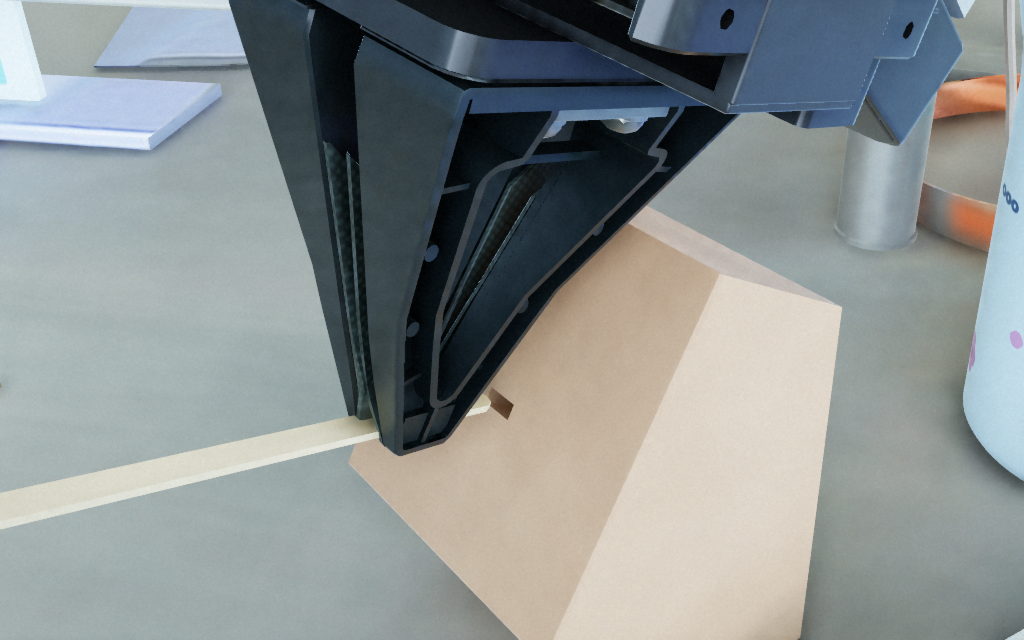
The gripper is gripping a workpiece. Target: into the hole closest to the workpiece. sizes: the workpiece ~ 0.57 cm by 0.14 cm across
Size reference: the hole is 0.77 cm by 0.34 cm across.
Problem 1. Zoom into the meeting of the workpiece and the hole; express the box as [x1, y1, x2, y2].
[470, 350, 570, 450]
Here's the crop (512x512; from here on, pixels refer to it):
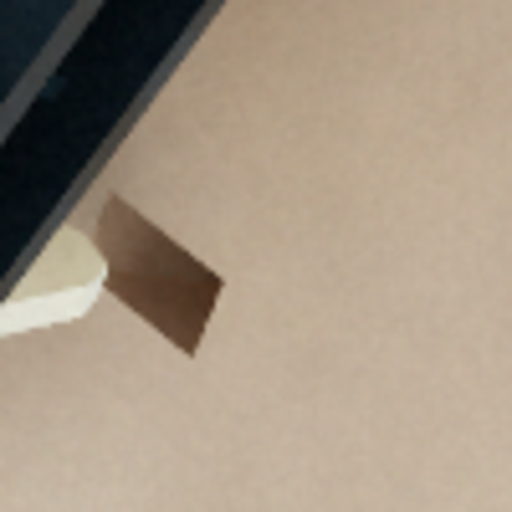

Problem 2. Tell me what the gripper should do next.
Swing the workpiece's rear end 14 degrees up in the image and 5 degrees farther from the camera, pivoting on its leading end. Roll it 4 degrees counterclockwise, as seen from its rear end. Shift the workpiece 2.0 mm farther from the camera. Then slide it straight in.
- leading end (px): [80, 250]
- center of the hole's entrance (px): [151, 273]
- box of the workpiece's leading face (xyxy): [32, 202, 128, 299]
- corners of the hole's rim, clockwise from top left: [110, 190], [225, 281], [192, 359], [78, 266]
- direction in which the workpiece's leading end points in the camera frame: [0.67, -0.11, 0.73]
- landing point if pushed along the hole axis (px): [187, 263]
